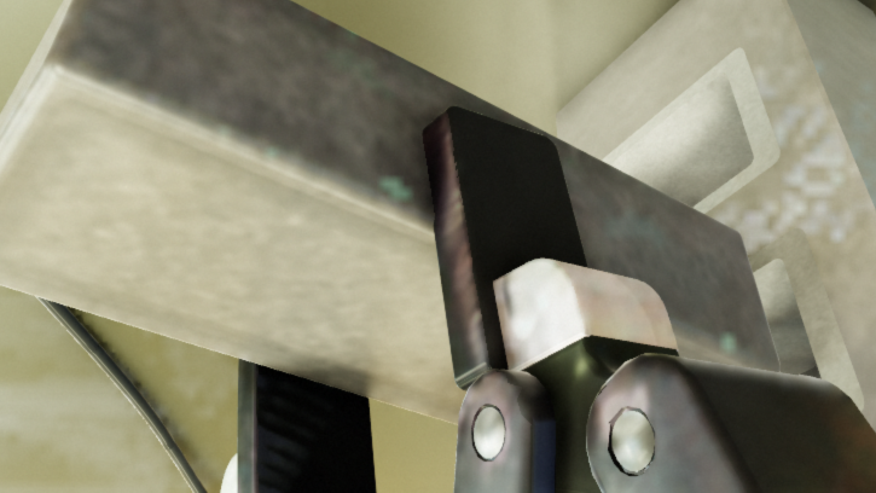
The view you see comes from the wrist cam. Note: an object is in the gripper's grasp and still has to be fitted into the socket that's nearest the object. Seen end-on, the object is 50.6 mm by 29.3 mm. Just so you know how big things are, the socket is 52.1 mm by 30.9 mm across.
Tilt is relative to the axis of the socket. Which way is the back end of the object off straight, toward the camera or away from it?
Toward the camera, by 6°.

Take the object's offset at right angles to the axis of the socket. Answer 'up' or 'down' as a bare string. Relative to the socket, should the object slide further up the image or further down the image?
down

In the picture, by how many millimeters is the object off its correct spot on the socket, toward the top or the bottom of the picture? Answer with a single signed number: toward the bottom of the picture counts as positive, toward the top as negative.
-2.1 mm
